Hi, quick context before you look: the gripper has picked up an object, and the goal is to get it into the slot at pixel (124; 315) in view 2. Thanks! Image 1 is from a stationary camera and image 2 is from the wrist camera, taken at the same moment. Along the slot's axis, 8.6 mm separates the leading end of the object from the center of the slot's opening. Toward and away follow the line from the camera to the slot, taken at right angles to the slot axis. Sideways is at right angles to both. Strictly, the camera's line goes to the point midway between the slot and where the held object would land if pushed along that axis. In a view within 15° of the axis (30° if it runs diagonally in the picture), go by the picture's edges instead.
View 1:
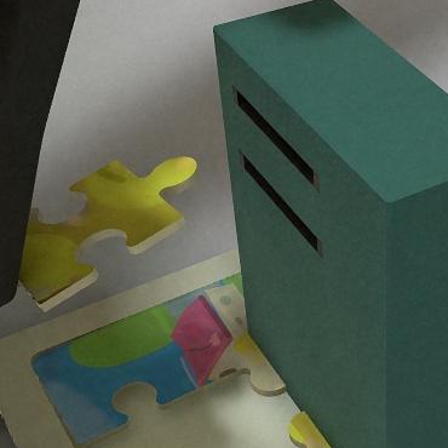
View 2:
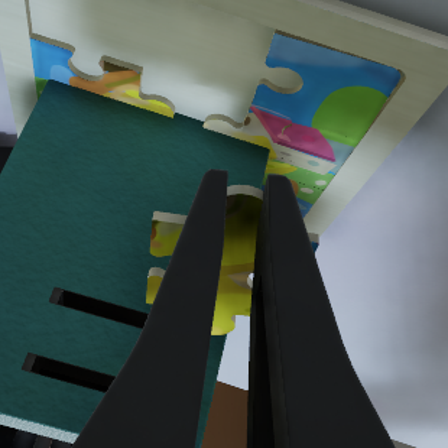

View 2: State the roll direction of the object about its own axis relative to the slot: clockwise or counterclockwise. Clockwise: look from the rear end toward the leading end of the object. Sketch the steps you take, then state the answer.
Across its leading end, its midline runs from [195, 328] to [226, 332]
Matched to the slot, that would run from [195, 326] to [226, 334]
So it's rolled about 7° counterclockwise
=> Counterclockwise

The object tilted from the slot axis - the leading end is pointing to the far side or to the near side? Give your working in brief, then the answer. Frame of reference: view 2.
If it were straight, the object would be seen about 17° from end-on
It's seen about 27° from end-on
Its rear end leans 27 - 17 = 10° to the far side, so its leading end points to the near side
=> Near side

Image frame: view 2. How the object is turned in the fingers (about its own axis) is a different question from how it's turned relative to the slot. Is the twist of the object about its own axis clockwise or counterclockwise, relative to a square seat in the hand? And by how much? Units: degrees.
Clockwise, 1°

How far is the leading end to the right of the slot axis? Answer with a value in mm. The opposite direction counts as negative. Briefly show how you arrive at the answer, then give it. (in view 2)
Leading end at [210, 330], slot at [124, 315]
Gap along the axis ≈ 8.6 mm
Pushed straight in, it lands at [204, 339]
Its miss has a component of 82.0 px right
Scale that way ≈ 4.31 px/mm
Offset = 82.0 / 4.31 = 19.0 mm
=> +19.0
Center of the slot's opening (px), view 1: [278, 201]
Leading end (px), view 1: [195, 163]
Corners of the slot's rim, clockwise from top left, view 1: [243, 154], [316, 238], [317, 252], [244, 168]
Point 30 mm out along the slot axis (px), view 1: [126, 255]
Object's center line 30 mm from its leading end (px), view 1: [59, 244]
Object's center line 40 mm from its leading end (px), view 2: [237, 225]
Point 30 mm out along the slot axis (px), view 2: [134, 273]
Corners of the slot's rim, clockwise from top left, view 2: [62, 289], [190, 326], [186, 340], [57, 303]
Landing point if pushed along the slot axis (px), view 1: [235, 150]
